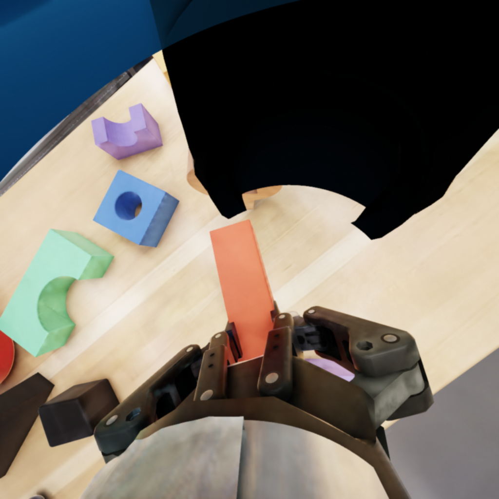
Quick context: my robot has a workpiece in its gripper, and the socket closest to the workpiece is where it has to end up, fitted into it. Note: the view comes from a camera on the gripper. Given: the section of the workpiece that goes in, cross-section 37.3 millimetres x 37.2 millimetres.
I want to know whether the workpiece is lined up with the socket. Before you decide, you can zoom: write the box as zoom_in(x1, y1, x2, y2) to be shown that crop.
zoom_in(130, 160, 400, 430)
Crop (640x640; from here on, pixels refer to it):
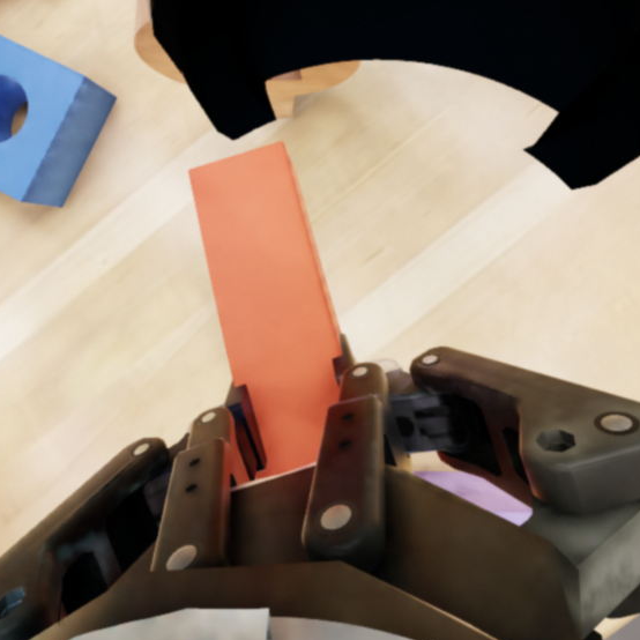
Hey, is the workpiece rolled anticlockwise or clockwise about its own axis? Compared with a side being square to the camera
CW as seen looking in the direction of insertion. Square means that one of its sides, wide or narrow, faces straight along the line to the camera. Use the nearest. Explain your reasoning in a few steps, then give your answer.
Across its leading end, its midline runs from (202, 183) to (290, 157)
Square to the camera, that would run from (201, 181) to (290, 159)
So it's rolled about 8° anticlockwise
Final answer: anticlockwise
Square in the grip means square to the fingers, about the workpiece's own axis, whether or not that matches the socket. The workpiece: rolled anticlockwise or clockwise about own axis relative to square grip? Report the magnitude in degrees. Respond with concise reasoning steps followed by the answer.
Across its leading end, its midline runs from (202, 183) to (290, 157)
Square in the fingers, that would run from (202, 183) to (290, 157)
So it's rolled about 0°
Final answer: 0°
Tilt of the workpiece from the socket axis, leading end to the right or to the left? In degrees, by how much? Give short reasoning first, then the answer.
Leading end at (246, 170)
50 mm back along its center line: (277, 292)
If it were straight, that would be at (240, 296)
The difference has a component of 35.9 px to the right
At about 2.61 px/mm, that's 35.9 / 2.61 = 13.8 mm
Its tail end leans asin(13.8 / 50) = 16° that way, so its leading end points to the left
Final answer: 16° left
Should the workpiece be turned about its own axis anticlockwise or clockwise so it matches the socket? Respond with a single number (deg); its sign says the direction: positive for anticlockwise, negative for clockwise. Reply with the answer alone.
-1
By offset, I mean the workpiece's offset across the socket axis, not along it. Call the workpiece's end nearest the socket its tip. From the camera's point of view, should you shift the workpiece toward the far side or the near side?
The near side
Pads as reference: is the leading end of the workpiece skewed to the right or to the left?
right
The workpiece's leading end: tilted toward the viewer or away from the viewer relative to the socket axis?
away
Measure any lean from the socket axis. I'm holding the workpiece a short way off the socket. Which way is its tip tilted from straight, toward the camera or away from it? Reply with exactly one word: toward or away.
away
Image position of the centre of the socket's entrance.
(249, 63)
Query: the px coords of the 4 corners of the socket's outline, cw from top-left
(185, 42), (293, 41), (302, 80), (214, 80)
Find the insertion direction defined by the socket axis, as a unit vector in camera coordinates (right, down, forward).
[0.04, -1.00, 0.06]
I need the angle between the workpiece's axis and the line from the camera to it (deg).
69
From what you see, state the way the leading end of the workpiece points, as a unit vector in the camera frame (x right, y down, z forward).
[-0.25, -0.93, 0.26]
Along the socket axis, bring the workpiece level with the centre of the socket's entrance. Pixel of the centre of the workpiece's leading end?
(251, 65)
